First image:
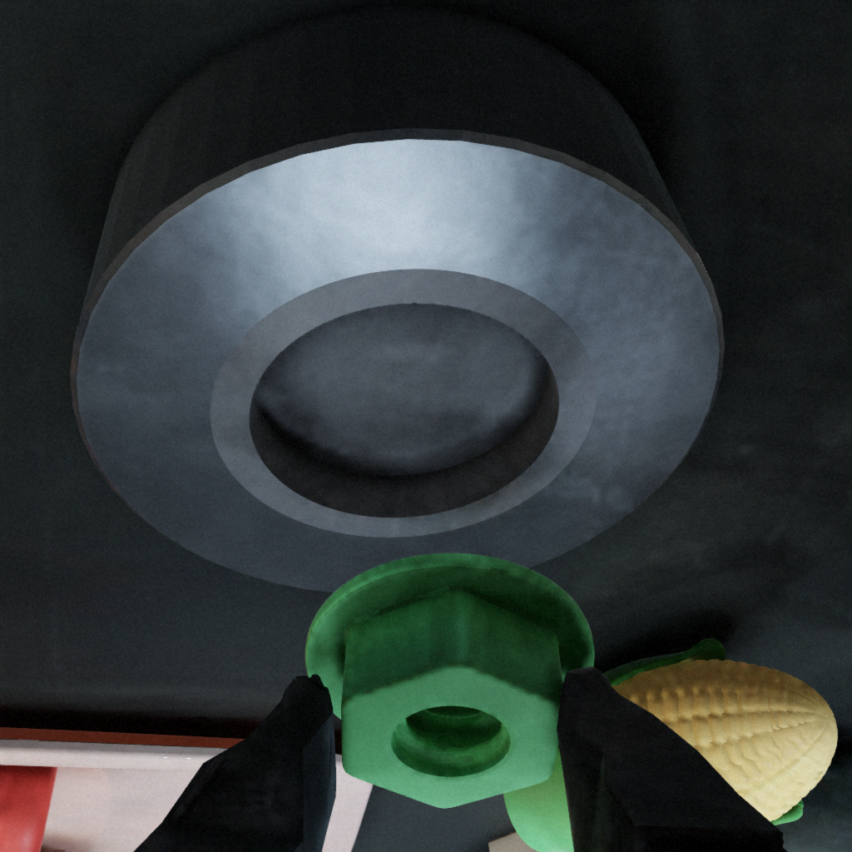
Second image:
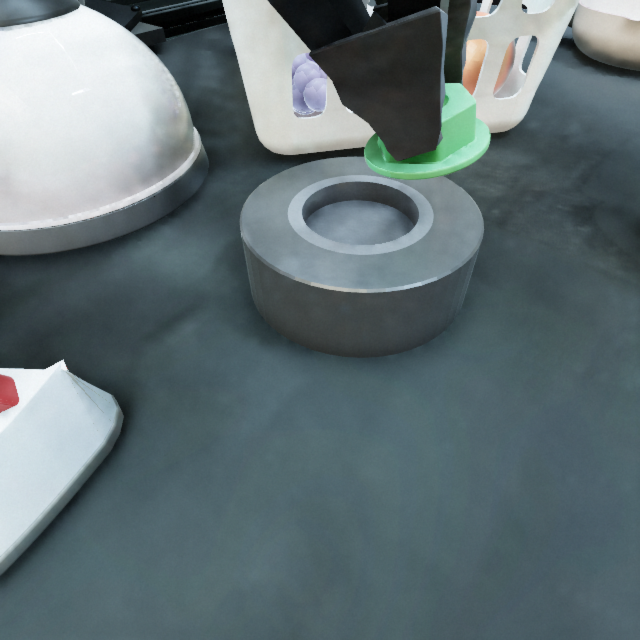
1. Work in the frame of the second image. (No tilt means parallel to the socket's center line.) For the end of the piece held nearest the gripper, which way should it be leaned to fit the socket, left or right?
right
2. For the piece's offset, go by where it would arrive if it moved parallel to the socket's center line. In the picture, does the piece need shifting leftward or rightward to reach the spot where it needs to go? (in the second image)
It needs shifting leftward.
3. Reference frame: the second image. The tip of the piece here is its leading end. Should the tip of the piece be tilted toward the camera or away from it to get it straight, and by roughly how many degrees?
Toward the camera, 3°
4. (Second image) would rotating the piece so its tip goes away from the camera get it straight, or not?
no
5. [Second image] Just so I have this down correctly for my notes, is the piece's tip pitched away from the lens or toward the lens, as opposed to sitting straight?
Away
